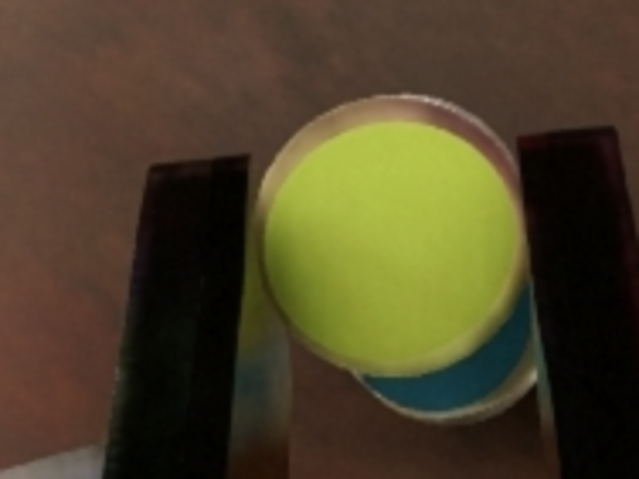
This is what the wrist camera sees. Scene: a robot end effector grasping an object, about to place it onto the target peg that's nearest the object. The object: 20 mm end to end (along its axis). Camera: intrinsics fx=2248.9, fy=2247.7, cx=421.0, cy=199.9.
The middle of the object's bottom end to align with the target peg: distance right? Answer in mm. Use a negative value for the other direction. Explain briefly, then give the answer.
Bottom at (404, 219), target peg at (442, 298)
Gap along the axis ≈ 10.7 mm
Pushed straight on, it lands at (411, 238)
Its miss has a component of 30.7 px left
Scale that way ≈ 12.79 px/mm
Offset = 30.7 / 12.79 = 2.4 mm
So: 2.4

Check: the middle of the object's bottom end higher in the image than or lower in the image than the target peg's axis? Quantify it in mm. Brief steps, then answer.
Bottom at (404, 219), target peg at (442, 298)
Gap along the axis ≈ 10.7 mm
Pushed straight on, it lands at (411, 238)
Its miss has a component of 60.2 px toward the top of the picture
Scale that way ≈ 12.72 px/mm
Offset = 60.2 / 12.72 = 4.7 mm
So: Higher, 4.7 mm

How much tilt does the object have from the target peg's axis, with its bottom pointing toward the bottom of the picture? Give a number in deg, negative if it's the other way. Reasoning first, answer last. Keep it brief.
Bottom at (404, 219)
10 mm back along its center line: (398, 228)
If it were straight, that would be at (396, 200)
The difference has a component of 28.3 px toward the bottom of the picture
At about 14.31 px/mm, that's 28.3 / 14.31 = 2.0 mm
Its tail end leans asin(2.0 / 10) = 12° that way, so its bottom points toward the top of the picture
So: -12
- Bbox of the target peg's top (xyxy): [326, 184, 557, 415]
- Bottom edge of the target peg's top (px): (442, 415)
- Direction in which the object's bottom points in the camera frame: [0.04, -0.05, 1.00]
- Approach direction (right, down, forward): [0.04, 0.14, 0.99]
